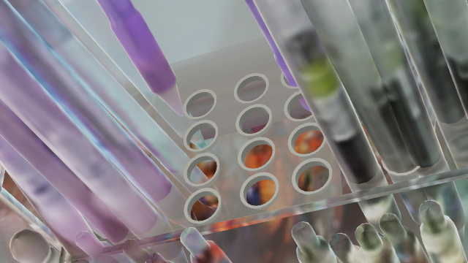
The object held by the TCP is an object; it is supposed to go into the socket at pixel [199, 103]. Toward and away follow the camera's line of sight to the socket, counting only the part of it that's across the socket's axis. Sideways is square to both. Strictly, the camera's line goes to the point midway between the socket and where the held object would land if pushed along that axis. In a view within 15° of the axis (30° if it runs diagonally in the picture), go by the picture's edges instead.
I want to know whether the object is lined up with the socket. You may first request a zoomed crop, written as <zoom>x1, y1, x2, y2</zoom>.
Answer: <zoom>150, 40, 280, 170</zoom>
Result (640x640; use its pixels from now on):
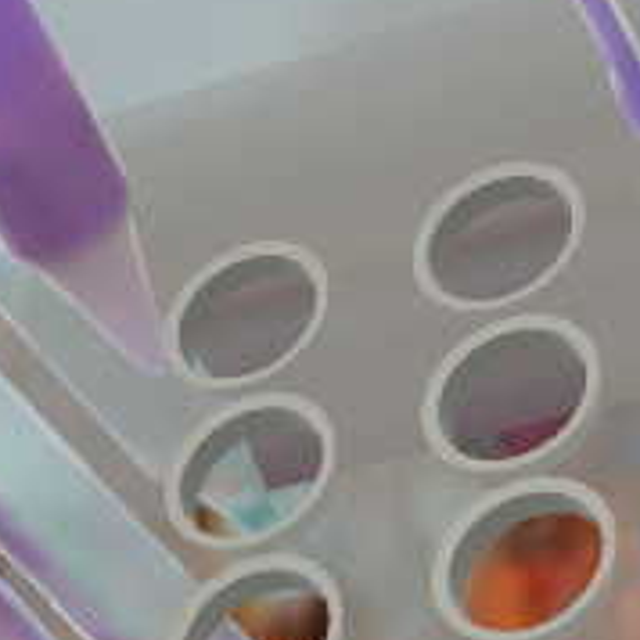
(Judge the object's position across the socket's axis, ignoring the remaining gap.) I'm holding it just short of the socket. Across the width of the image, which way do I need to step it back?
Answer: To the right.
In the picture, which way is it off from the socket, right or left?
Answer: left
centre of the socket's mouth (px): x=245, y=314
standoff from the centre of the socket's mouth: 3.7 mm
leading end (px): x=161, y=374
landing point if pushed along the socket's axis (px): x=182, y=402
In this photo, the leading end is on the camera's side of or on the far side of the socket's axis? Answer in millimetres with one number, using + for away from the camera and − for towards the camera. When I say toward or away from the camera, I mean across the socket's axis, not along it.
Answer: -3.7
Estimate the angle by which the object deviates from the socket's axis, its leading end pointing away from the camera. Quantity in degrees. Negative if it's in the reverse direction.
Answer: -13.3
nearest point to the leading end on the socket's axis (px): x=224, y=285
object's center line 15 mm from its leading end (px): x=69, y=220
